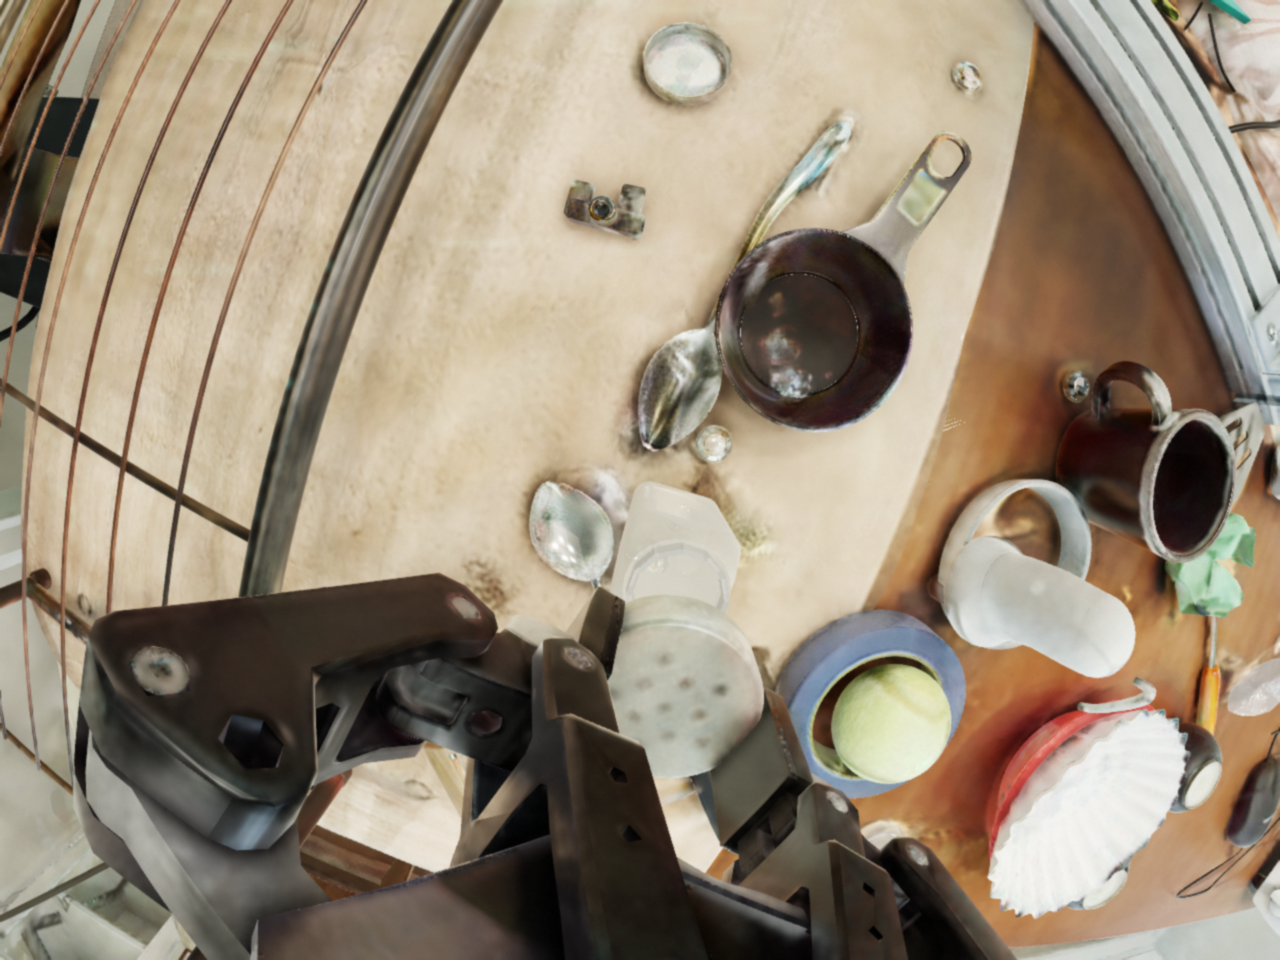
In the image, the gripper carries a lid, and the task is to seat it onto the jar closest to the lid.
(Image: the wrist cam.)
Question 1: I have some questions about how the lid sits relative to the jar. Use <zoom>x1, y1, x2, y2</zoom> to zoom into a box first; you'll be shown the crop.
<zoom>430, 390, 850, 810</zoom>
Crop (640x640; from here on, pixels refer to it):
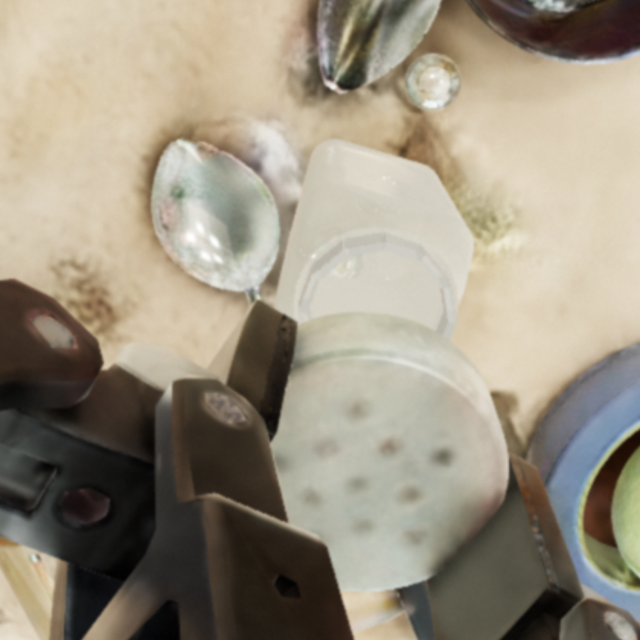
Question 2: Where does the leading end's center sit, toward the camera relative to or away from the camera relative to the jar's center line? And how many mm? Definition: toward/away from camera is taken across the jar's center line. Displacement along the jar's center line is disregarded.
7.1 mm toward
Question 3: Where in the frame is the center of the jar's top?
(377, 318)
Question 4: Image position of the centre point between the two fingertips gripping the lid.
(362, 436)
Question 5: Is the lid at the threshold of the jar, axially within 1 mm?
No
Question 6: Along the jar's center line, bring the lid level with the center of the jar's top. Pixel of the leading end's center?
(351, 290)
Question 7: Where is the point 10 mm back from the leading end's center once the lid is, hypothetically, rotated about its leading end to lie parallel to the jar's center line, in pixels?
(363, 461)
